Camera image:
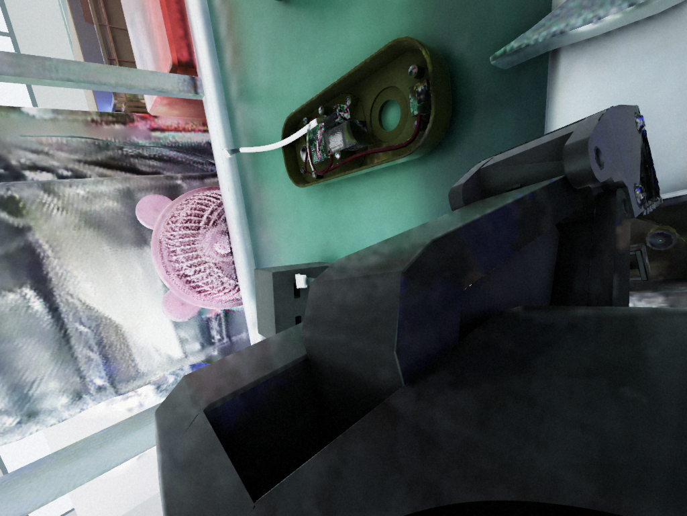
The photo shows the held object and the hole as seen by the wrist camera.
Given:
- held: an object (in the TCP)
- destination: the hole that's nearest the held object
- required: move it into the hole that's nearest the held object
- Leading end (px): (297, 281)
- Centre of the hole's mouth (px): (296, 290)
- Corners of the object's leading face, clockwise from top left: (294, 274), (298, 274), (300, 287), (296, 288)
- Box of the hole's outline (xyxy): [293, 281, 300, 298]
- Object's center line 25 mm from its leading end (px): (311, 279)
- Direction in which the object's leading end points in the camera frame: [-0.62, 0.13, 0.78]
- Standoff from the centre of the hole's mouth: 7.3 mm
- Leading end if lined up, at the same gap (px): (300, 291)
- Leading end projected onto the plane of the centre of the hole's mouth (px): (293, 280)

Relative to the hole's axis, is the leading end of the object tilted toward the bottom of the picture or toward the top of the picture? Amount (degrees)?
10 degrees down

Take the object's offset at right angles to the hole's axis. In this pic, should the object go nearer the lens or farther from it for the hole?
Farther

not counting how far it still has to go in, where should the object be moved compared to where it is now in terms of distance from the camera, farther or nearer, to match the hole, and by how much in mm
farther, 6.6 mm

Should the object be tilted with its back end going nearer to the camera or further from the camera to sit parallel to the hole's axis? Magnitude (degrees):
3 degrees further

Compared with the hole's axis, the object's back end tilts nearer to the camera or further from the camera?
Nearer
